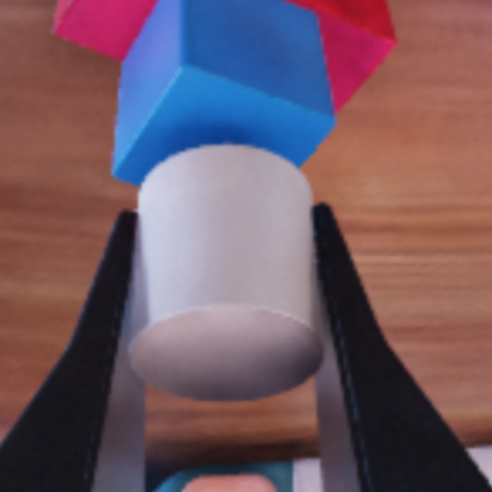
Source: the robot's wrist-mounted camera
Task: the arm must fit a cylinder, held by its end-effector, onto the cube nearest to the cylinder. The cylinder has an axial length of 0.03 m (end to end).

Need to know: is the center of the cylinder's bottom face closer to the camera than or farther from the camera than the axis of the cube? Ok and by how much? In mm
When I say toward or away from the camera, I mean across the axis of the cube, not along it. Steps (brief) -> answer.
Leading end at (225, 201), cube at (222, 150)
Gap along the axis ≈ 8.5 mm
Pushed straight on, it lands at (224, 163)
Its miss has a component of 12.7 px farther from the camera
Scale that way ≈ 4.0 px/mm
Offset = 12.7 / 4.0 = 3.2 mm
Answer: farther, 3.2 mm
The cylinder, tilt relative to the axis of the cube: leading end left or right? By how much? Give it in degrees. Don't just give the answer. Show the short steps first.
Leading end at (225, 201)
20 mm back along its center line: (226, 303)
If it were straight, that would be at (228, 302)
The difference has a component of 1.6 px left
At about 6.66 px/mm, that's 1.6 / 6.66 = 0.2 mm
Its tail end leans asin(0.2 / 20) = 1° that way, so its leading end points right
Answer: right, 1°
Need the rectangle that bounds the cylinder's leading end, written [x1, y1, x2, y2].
[139, 143, 312, 252]
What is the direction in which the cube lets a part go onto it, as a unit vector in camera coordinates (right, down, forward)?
[0.02, -0.63, 0.77]
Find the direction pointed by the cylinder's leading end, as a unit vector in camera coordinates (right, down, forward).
[0.03, -0.64, 0.77]
